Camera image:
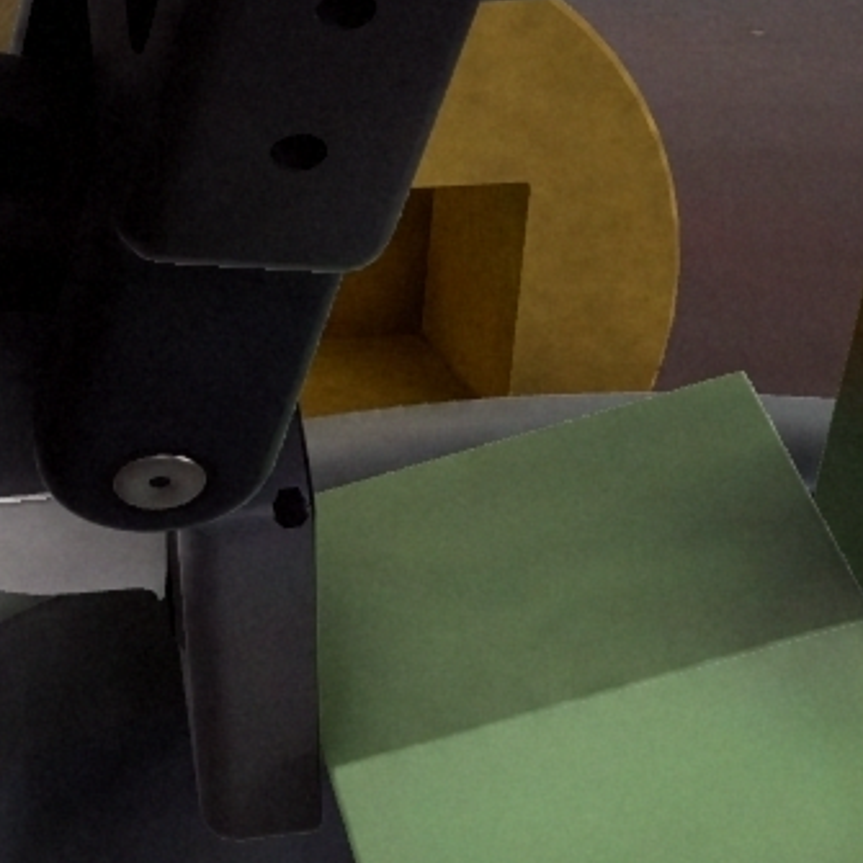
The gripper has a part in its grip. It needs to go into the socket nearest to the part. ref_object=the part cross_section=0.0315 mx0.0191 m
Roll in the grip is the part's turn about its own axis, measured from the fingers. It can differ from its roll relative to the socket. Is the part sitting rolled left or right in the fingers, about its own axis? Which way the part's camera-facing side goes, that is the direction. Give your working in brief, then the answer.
Across its leading end, its midline runs from (297, 633) to (772, 496)
Square in the fingers, that would run from (289, 590) to (777, 539)
So it's rolled about 12° left
Final answer: left
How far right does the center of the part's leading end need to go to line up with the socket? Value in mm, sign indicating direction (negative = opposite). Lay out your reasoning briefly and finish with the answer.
Leading end at (534, 565), socket at (314, 319)
Gap along the axis ≈ 46.6 mm
Pushed straight in, it lands at (304, 289)
Its miss has a component of 9.8 px left
Scale that way ≈ 12.87 px/mm
Offset = 9.8 / 12.87 = 0.8 mm
Final answer: 0.8
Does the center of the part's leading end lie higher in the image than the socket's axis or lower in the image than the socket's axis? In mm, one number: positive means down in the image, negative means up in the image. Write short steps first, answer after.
Leading end at (534, 565), socket at (314, 319)
Gap along the axis ≈ 46.6 mm
Pushed straight in, it lands at (304, 289)
Its miss has a component of 31.6 px up in the image
Scale that way ≈ 12.39 px/mm
Offset = 31.6 / 12.39 = 2.6 mm
Final answer: -2.6
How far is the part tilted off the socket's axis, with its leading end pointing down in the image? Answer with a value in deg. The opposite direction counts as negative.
-1
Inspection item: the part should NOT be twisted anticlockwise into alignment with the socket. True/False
True
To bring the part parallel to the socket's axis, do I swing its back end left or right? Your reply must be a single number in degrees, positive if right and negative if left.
11
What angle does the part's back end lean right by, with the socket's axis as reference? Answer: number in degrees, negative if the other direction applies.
-11
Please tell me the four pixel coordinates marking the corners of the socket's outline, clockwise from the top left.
(110, 203), (531, 181), (505, 429), (96, 458)
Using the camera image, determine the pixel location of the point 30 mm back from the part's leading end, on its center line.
(630, 815)
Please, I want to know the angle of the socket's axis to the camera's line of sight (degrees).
30°
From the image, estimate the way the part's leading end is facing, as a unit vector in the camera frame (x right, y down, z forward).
[-0.11, -0.48, 0.87]
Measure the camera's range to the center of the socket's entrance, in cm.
28.5 cm
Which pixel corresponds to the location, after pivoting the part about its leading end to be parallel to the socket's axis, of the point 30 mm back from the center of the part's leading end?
(726, 795)
